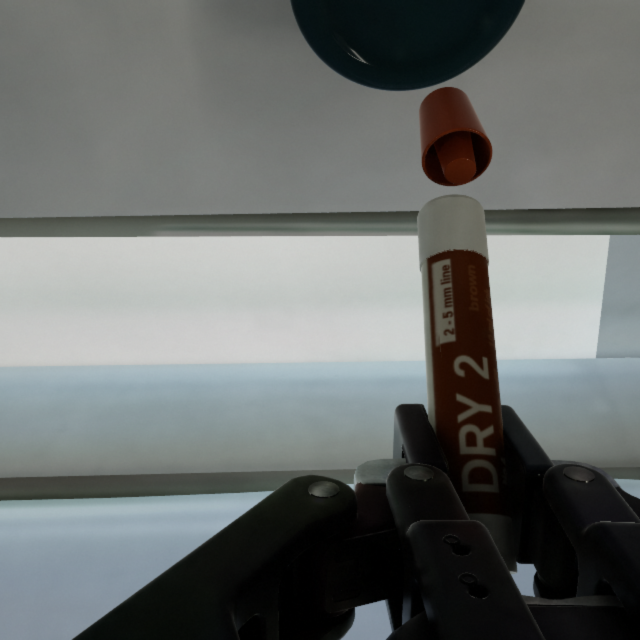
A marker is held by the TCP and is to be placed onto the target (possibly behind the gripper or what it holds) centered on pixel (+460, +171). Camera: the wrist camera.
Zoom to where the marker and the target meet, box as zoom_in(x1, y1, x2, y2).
zoom_in(360, 130, 560, 330)
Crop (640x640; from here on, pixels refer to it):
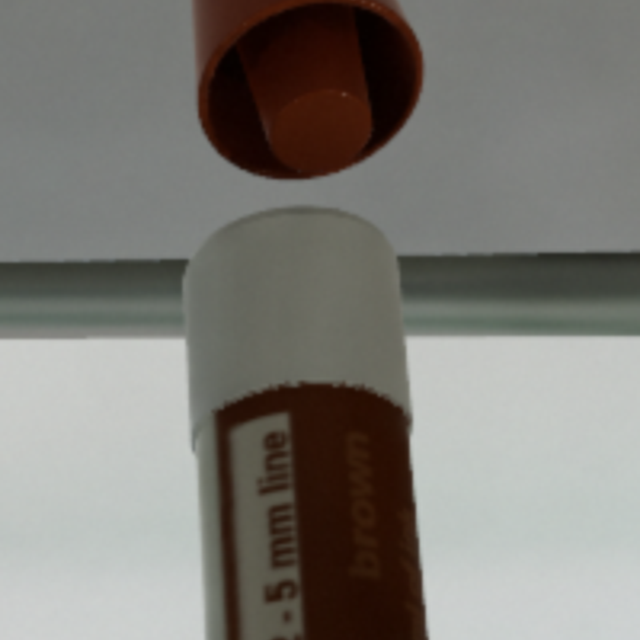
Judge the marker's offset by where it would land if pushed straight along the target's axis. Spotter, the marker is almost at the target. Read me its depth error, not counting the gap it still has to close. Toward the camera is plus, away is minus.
-9 mm
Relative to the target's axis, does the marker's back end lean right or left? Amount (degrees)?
left, 7°
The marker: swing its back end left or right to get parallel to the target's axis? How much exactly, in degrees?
right, 7°
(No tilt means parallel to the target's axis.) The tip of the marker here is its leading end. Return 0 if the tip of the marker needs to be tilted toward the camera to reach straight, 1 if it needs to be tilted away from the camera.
1
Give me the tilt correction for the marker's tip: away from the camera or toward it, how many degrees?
Away from the camera, 13°
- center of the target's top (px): x=321, y=133
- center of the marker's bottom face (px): x=288, y=263
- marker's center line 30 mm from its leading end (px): x=313, y=585
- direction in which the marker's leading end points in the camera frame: [0.02, -0.91, 0.42]
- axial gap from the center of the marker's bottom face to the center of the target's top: 5 mm
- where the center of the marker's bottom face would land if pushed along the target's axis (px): x=280, y=227
